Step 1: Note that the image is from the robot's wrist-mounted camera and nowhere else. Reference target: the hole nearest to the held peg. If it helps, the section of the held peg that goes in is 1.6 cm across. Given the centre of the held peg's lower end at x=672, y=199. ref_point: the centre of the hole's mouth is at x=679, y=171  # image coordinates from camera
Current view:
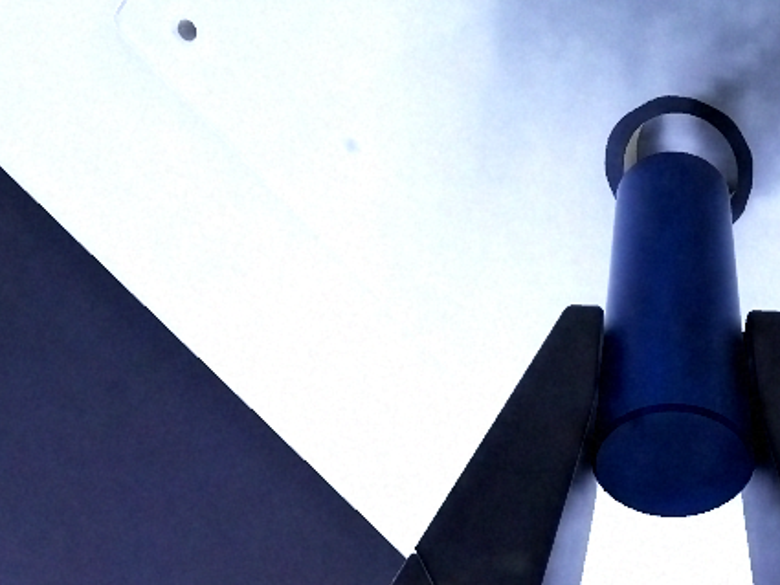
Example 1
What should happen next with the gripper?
Tilt the held peg's back end 12.3 degrees left and 12.4 degrees up in the image, pivoting on its leading end. Shift the held peg 2.6 mm up in the image. Then guide it straight in.
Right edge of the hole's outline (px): x=738, y=175
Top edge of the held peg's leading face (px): x=672, y=149
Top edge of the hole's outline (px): x=679, y=112
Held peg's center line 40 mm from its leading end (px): x=670, y=398
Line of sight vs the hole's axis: 21.4 degrees
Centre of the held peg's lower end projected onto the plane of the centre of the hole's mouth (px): x=680, y=188
